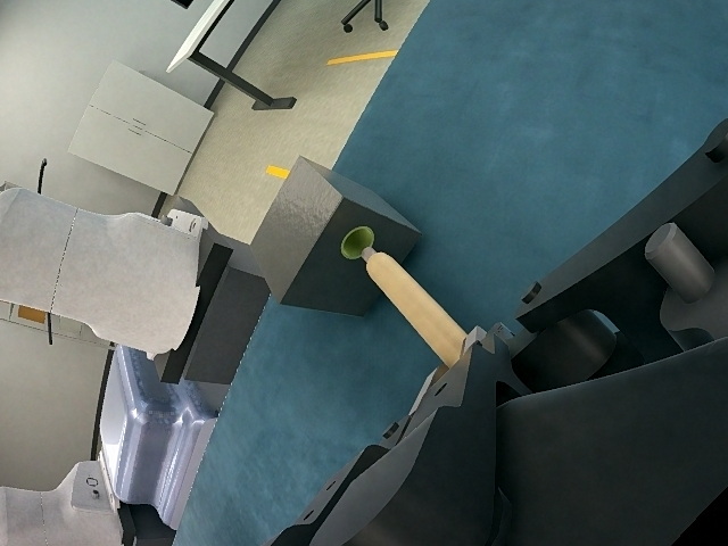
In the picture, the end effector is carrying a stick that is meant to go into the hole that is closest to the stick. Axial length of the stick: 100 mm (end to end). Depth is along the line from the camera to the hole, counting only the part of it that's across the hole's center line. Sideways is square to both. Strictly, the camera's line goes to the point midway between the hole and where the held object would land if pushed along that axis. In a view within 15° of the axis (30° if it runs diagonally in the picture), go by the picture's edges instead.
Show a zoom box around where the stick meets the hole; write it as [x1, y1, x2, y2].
[300, 210, 420, 330]
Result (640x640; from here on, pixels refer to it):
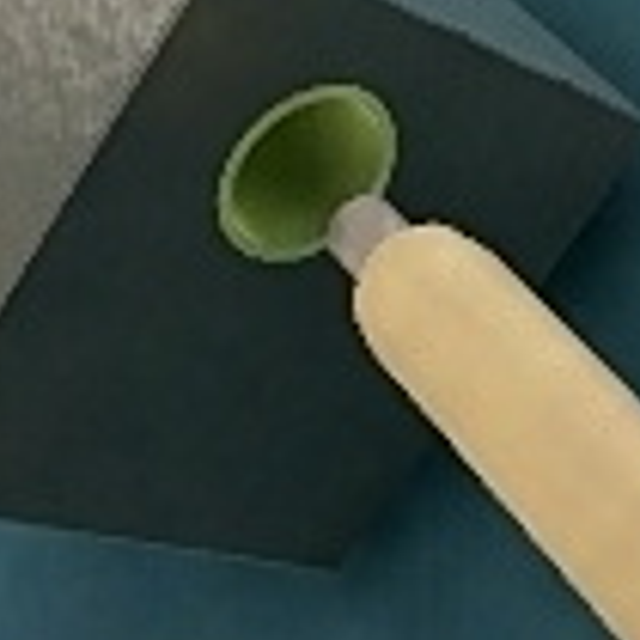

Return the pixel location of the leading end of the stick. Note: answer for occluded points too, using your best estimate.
x=352, y=218

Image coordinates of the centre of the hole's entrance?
x=309, y=175

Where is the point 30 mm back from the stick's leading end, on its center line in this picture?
x=567, y=451

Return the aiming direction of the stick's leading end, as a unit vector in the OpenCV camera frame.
[-0.53, -0.61, 0.59]

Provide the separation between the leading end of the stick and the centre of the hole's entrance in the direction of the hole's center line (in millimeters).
9.4 mm

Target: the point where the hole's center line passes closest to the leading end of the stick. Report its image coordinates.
x=363, y=234

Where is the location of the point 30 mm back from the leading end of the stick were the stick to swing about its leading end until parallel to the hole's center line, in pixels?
x=554, y=444

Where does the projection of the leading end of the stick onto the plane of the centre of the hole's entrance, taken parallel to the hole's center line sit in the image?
x=298, y=158

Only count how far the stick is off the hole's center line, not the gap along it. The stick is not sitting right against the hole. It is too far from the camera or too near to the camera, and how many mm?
Too near to the camera, by 2.4 mm.

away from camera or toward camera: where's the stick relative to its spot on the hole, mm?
toward camera, 2.4 mm

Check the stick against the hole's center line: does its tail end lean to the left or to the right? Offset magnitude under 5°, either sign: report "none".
none
